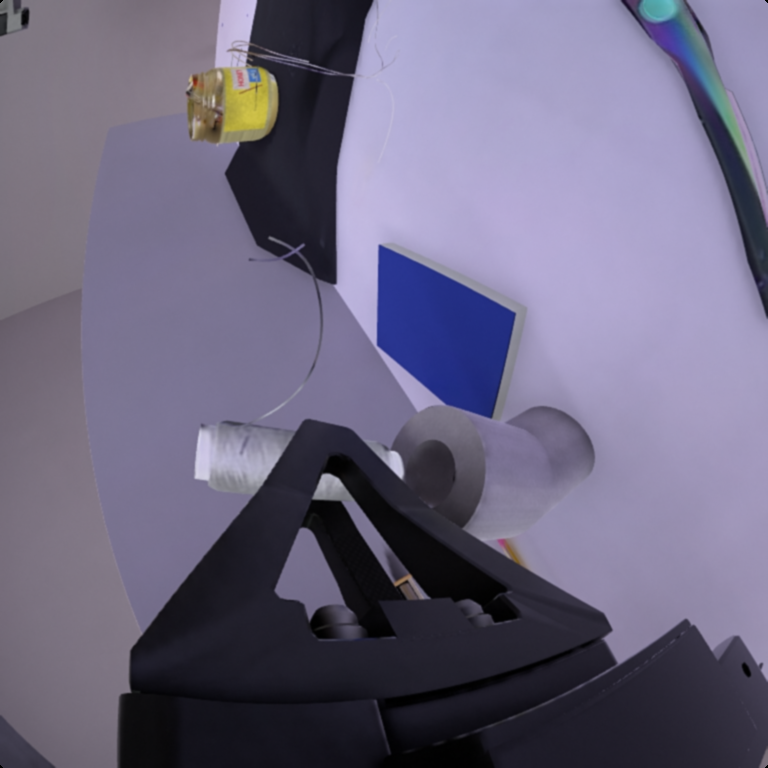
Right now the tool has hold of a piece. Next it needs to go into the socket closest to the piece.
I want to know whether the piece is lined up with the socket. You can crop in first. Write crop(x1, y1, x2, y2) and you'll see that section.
crop(110, 310, 500, 700)
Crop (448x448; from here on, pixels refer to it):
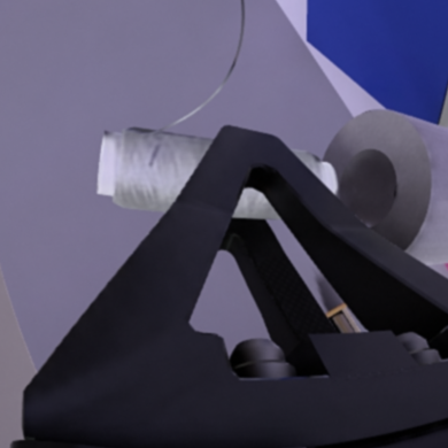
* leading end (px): (323, 188)
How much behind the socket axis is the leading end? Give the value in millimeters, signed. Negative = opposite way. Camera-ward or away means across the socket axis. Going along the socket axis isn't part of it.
13.2
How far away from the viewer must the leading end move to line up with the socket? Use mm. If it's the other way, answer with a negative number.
-13.2
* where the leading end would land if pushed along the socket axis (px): (331, 189)
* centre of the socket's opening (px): (366, 188)
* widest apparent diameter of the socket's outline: 79 px
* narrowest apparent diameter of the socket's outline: 57 px
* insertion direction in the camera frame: [0.78, 0.25, 0.58]
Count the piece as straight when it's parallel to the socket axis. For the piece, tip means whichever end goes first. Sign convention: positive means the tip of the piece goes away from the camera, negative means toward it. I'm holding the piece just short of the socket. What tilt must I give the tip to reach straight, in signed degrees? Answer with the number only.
8
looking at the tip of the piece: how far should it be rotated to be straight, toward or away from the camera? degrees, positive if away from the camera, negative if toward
+8°
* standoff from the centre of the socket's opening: 3.0 mm
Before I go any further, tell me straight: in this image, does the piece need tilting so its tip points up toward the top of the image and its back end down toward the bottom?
No
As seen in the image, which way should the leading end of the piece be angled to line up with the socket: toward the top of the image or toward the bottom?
bottom
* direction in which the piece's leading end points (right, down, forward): [0.86, 0.18, 0.48]
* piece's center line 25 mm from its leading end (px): (235, 180)
